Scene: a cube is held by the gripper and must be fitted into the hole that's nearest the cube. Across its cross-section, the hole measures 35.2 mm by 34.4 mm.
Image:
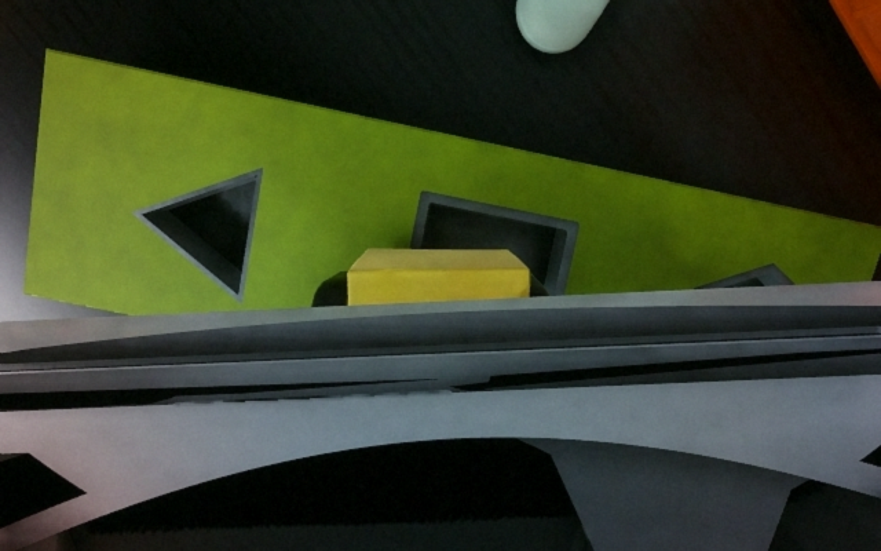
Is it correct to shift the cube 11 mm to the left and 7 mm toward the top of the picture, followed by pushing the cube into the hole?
No. That move goes the wrong way. Turn the cube 11° clockwise, as seen from its rear end. Move the cube 11 mm to the right and 7 mm toward the top of the picture. Then guide it straight in.
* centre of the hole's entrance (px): [484, 285]
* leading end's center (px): [439, 317]
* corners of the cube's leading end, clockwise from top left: [366, 248], [512, 249], [508, 385], [368, 384]
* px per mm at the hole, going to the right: 4.1
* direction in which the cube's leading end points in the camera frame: [-0.01, -0.16, 0.99]
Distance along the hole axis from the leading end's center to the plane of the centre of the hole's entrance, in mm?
Unclear from nearly end-on: about 2 to 19 mm. A look from the side would help.
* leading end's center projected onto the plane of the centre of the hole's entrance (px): [439, 312]
